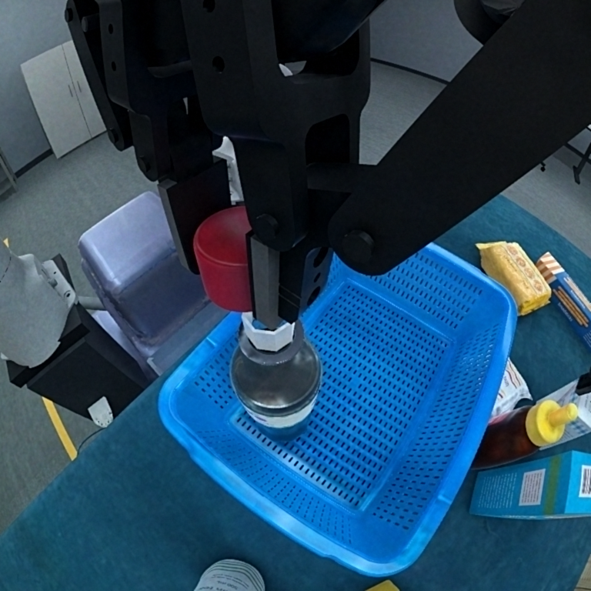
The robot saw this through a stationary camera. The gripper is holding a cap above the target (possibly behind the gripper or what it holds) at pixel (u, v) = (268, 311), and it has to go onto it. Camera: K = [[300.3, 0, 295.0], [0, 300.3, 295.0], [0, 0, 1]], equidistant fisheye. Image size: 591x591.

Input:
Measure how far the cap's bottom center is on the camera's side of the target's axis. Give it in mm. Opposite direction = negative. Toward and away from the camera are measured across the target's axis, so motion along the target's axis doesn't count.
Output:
4.9
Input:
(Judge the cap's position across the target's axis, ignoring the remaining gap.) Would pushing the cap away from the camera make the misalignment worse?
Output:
No
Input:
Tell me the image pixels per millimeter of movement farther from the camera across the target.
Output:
1.9
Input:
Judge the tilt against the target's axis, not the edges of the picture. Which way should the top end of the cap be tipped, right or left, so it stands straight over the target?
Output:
It should be tipped left.
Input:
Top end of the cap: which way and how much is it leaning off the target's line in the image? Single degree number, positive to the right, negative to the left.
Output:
3°
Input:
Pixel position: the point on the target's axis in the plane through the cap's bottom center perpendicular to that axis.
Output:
[262, 264]
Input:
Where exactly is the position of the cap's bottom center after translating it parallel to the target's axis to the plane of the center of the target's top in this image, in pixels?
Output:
[254, 322]
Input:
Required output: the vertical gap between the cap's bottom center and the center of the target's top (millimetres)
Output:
31.7 mm
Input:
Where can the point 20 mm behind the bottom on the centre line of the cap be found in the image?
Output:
[240, 233]
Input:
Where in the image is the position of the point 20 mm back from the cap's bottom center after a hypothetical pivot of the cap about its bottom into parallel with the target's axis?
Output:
[237, 236]
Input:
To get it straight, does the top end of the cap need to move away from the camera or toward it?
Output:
Toward
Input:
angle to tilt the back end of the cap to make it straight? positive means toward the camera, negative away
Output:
+3°
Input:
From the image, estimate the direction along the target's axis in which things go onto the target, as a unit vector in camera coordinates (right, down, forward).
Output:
[-0.01, 0.57, 0.82]
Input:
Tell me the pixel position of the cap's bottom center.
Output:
[245, 277]
